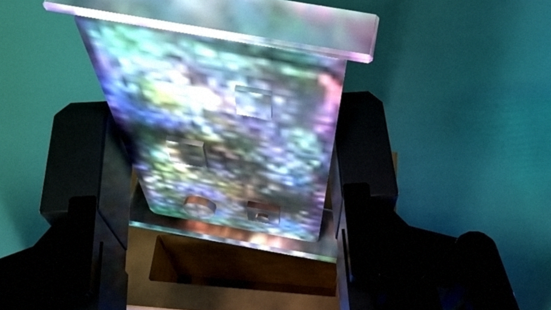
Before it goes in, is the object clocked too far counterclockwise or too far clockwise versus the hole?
clockwise
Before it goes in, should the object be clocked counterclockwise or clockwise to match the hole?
counterclockwise
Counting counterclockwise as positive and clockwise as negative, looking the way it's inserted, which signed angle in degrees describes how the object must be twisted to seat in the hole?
5°
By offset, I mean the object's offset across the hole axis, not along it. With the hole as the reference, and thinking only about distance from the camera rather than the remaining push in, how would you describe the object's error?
Further from the camera than the target
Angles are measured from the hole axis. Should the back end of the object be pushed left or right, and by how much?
Left, 2°
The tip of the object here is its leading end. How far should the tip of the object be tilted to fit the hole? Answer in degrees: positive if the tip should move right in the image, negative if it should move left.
+2°
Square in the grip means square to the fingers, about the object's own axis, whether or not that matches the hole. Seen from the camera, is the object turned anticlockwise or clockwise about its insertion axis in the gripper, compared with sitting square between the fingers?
Clockwise
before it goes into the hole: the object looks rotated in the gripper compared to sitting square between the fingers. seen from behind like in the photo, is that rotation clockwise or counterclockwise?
clockwise
